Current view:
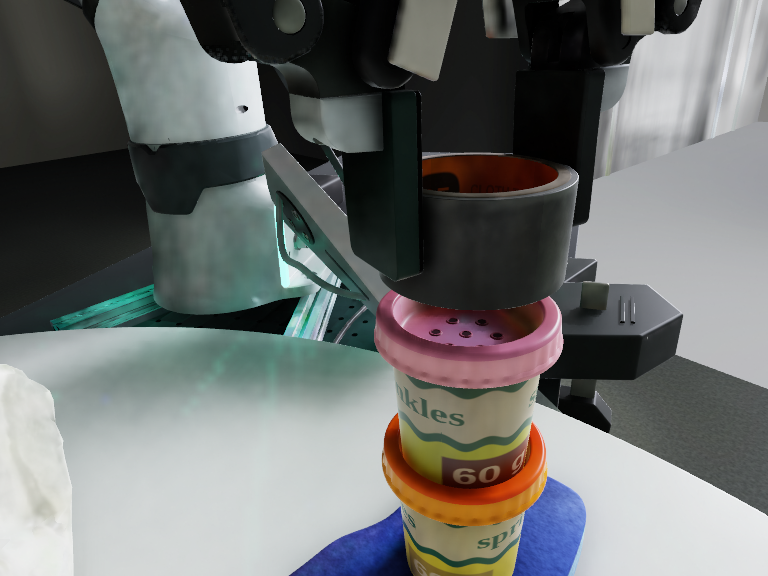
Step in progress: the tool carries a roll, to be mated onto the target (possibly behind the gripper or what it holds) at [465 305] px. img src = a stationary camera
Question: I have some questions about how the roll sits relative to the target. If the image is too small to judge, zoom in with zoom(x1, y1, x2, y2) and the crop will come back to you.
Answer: zoom(290, 0, 670, 380)
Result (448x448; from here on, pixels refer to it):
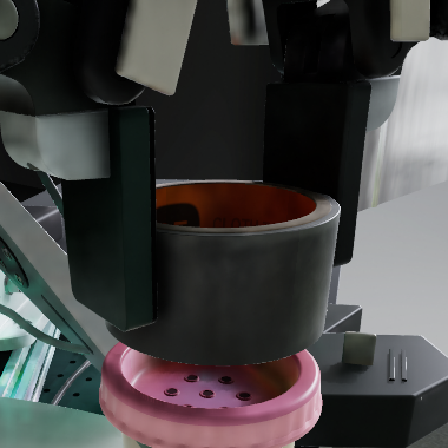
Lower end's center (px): x=211, y=318
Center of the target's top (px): x=207, y=359
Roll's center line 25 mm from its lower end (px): x=215, y=204
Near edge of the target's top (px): x=206, y=417
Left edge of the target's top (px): x=101, y=358
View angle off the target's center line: 63°
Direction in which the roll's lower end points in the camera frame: [0.04, 0.90, 0.44]
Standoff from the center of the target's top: 12.0 mm
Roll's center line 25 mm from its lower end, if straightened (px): x=212, y=203
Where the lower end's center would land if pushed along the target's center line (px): x=210, y=366

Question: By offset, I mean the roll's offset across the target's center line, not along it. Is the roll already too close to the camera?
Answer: Yes

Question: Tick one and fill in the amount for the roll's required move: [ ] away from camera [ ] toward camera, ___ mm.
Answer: Away from camera, 3.6 mm

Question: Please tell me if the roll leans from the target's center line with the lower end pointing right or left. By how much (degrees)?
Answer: Left, 1°

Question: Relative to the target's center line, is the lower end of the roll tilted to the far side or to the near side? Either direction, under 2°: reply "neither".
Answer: neither
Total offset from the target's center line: 3.7 mm
